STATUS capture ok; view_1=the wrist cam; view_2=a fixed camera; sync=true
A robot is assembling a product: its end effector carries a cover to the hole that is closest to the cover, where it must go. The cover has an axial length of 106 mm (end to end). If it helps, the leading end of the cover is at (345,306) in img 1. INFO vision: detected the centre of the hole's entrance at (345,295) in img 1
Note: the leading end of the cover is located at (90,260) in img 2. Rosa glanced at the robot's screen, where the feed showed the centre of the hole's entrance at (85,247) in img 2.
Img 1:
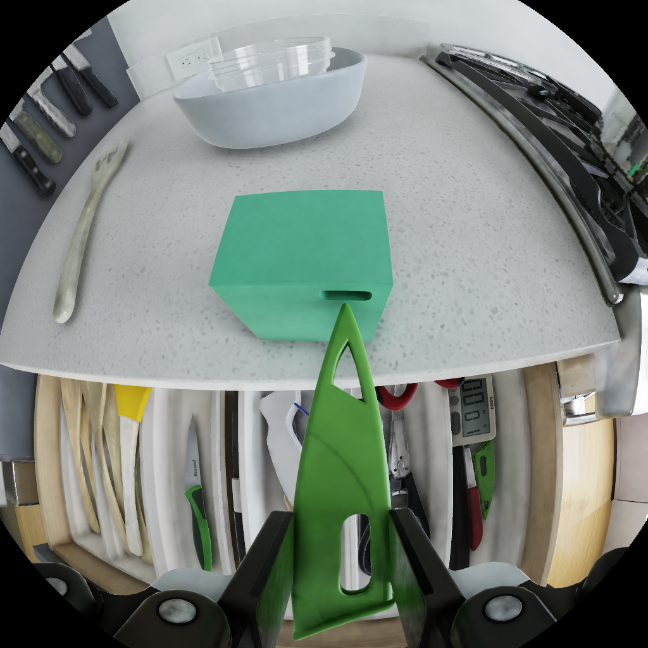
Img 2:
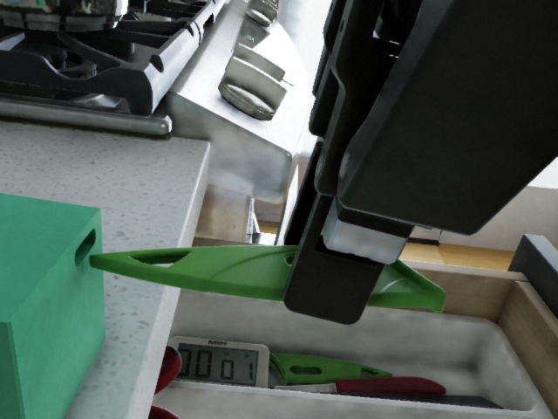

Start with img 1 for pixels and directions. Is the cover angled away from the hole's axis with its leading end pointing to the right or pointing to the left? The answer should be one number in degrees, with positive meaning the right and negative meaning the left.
0
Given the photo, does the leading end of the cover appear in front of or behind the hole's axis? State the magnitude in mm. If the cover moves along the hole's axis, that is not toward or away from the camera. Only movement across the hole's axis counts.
5.0 mm behind
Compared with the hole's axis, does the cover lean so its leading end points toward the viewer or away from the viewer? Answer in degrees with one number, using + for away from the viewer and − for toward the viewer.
6
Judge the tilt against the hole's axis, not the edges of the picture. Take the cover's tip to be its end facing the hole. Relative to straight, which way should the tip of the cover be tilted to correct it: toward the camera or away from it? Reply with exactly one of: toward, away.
toward
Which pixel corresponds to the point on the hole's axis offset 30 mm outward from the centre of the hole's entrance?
(343,398)
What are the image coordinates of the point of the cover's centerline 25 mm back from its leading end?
(343,385)
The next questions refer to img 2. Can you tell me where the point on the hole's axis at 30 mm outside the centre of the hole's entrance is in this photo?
(183,262)
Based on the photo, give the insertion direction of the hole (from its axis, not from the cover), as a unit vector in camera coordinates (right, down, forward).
[-0.99, -0.15, -0.01]
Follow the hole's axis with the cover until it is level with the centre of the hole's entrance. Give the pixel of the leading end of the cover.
(86,260)
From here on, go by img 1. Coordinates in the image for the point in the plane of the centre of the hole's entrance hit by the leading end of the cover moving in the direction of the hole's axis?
(345,302)
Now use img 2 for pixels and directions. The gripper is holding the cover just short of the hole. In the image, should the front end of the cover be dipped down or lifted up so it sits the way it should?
up
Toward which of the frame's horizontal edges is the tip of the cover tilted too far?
Toward the bottom edge
